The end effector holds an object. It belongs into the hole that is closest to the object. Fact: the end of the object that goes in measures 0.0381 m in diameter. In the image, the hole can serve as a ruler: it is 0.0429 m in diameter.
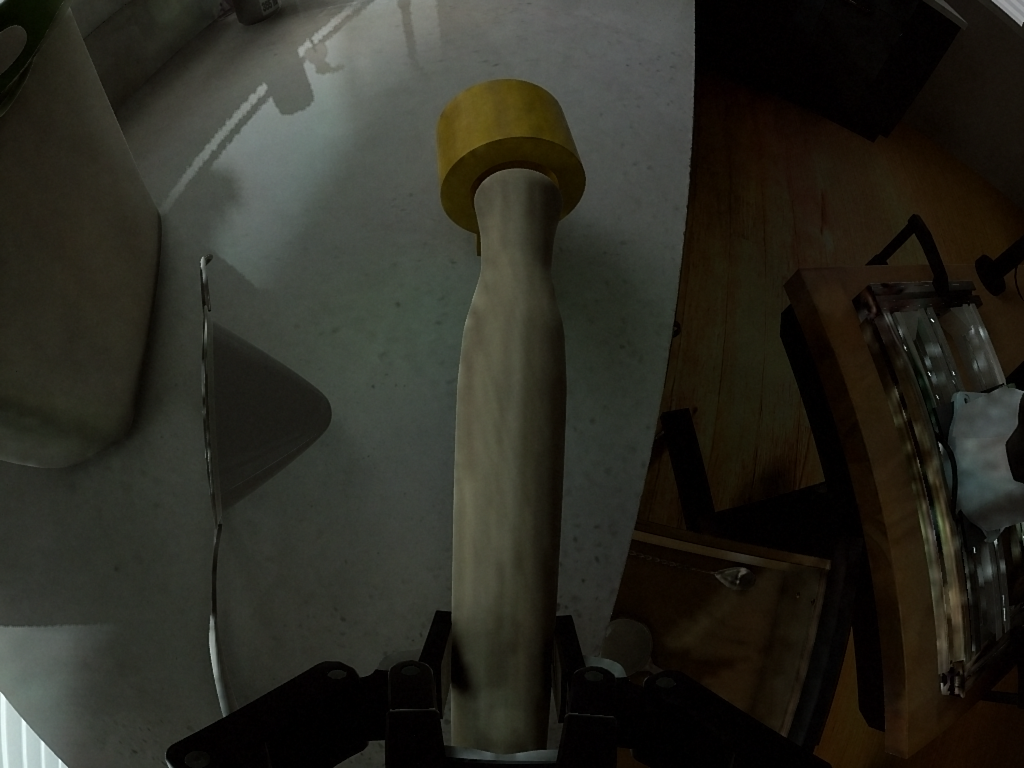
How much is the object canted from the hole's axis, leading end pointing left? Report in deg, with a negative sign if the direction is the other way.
-11
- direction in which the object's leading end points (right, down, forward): [0.03, -0.96, 0.28]
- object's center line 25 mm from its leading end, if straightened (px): (528, 235)
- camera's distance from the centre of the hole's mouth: 22.8 cm
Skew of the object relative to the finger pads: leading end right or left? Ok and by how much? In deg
0°
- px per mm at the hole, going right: 2.1
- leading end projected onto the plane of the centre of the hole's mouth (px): (514, 172)
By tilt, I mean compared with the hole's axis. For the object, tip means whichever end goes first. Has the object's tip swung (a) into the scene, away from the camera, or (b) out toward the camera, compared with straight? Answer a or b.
b
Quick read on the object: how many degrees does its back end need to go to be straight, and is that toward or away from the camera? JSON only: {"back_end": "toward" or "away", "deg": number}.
{"back_end": "toward", "deg": 3}
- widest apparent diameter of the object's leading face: 79 px
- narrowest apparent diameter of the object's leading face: 49 px
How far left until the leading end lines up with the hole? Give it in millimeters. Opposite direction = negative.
+2
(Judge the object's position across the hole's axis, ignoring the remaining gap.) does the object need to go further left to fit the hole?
yes
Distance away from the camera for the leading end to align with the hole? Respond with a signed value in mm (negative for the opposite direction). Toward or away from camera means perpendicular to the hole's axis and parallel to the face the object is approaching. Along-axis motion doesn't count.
+14
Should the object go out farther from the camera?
Yes
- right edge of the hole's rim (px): (558, 185)
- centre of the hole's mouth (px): (514, 193)
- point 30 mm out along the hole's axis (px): (524, 241)
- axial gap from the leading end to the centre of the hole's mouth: 13 mm
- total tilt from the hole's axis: 11°
